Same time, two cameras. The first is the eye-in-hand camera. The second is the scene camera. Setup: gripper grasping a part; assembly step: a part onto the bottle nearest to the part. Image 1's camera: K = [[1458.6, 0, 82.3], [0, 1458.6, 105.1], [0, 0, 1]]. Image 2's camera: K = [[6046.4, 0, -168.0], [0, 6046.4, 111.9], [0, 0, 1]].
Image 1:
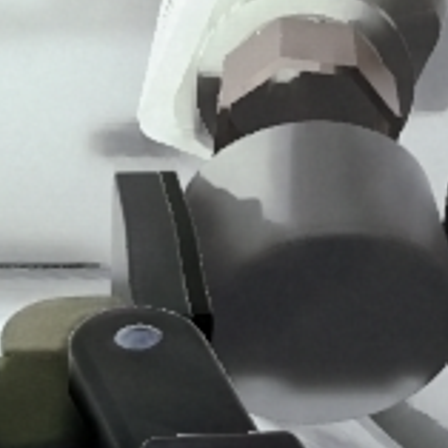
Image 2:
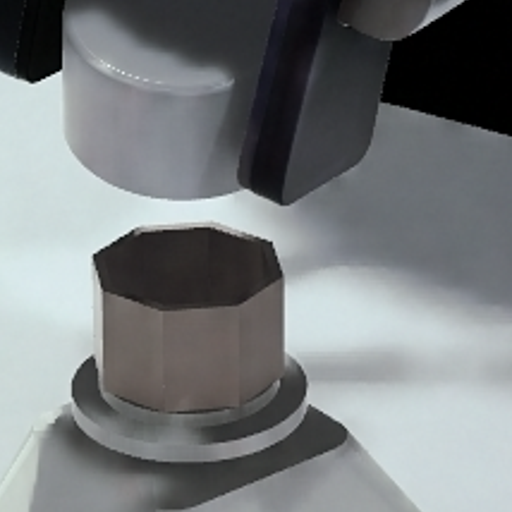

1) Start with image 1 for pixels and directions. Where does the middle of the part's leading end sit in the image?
(303, 223)
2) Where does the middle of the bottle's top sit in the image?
(304, 145)
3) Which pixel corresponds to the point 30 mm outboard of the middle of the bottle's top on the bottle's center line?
(307, 268)
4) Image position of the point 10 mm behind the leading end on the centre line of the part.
(316, 283)
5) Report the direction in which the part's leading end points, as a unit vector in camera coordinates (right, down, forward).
[-0.03, -0.61, 0.79]
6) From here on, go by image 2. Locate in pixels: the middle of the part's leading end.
(182, 118)
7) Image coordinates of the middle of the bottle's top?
(186, 265)
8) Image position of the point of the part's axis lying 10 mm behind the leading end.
(182, 58)
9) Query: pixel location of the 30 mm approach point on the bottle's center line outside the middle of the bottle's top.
(182, 52)
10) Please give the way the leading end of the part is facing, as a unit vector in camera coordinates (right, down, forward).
[0.03, 0.74, 0.67]
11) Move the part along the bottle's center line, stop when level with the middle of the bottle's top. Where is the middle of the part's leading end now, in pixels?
(185, 263)
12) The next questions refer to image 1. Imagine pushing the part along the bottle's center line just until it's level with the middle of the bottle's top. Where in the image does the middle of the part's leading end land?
(301, 143)
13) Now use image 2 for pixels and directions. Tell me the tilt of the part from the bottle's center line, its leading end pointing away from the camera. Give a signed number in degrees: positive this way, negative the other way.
+15
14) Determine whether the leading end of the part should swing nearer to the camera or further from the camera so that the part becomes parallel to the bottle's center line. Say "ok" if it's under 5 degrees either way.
Nearer
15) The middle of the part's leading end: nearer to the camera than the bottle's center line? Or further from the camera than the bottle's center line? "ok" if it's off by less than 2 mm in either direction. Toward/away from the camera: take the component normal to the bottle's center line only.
ok
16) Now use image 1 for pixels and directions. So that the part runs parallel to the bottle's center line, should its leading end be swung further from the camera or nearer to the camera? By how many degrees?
13 degrees further
